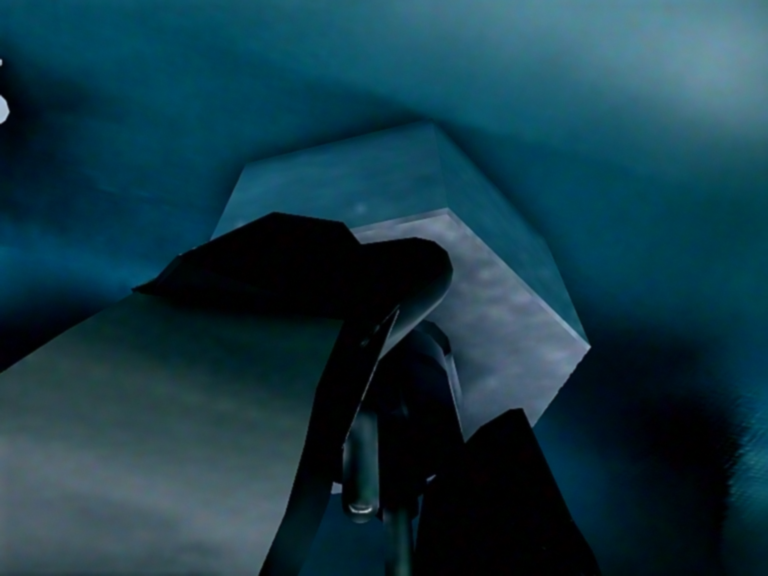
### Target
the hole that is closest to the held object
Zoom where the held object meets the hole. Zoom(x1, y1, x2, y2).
zoom(20, 106, 490, 576)
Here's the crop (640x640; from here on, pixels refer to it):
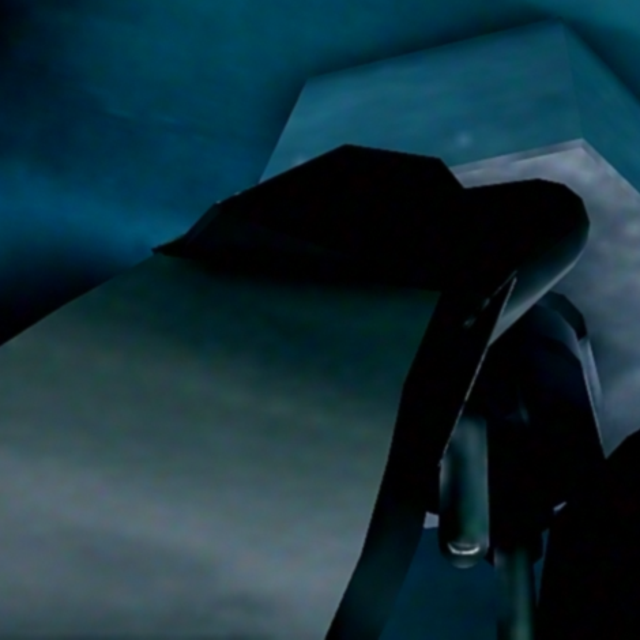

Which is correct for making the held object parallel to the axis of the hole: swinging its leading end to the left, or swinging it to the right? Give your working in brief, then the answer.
Leading end at (487, 394)
20 mm back along its center line: (492, 546)
If it were straight, that would be at (485, 560)
The difference has a component of 6.3 px to the right
At about 10.78 px/mm, that's 6.3 / 10.78 = 0.6 mm
Its back end leans asin(0.6 / 20) = 2° that way, so its leading end points to the left
=> Right

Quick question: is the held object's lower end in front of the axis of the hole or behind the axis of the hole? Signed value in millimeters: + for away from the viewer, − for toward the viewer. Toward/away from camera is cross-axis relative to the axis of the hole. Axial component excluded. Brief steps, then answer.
Leading end at (487, 394), hole at (485, 381)
Gap along the axis ≈ 6.3 mm
Pushed straight in, it lands at (488, 354)
Its miss has a component of 26.4 px toward the viewer
Scale that way ≈ 5.52 px/mm
Offset = 26.4 / 5.52 = 4.8 mm
=> -4.8

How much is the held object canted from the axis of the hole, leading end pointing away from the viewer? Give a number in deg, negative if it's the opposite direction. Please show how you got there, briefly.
If it were straight, the held object would be seen about 50° from end-on
It's seen about 43° from end-on
Its back end leans 50 - 43 = 7° toward the viewer, so its leading end points away from the viewer
=> 7

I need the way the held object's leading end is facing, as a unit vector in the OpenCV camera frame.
[-0.03, -0.53, 0.85]

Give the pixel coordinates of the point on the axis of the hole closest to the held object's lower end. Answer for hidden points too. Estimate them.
(485, 421)

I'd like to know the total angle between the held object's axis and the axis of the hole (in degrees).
7°
